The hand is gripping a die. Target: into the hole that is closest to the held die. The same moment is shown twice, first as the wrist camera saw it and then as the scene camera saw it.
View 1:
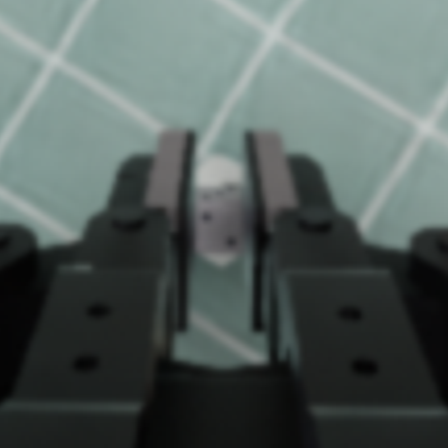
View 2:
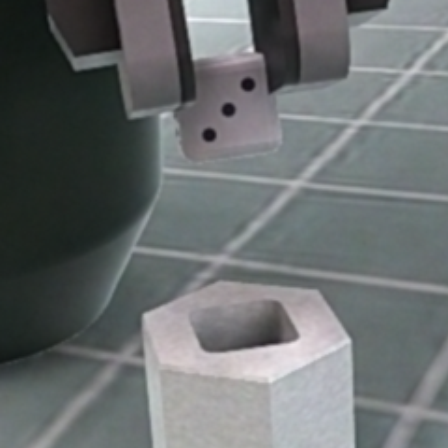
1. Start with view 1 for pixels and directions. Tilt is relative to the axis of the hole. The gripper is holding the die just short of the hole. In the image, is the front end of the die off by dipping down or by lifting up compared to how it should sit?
up
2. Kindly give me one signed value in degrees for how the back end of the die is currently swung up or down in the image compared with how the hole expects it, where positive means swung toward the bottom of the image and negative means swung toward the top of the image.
+14°
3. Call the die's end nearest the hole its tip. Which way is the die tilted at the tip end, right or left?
Left
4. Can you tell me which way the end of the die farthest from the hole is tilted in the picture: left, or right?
Right
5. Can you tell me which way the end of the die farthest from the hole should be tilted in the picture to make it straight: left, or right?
Left
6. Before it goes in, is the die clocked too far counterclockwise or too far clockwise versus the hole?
clockwise
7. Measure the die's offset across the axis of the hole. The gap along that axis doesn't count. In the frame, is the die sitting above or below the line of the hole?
Above
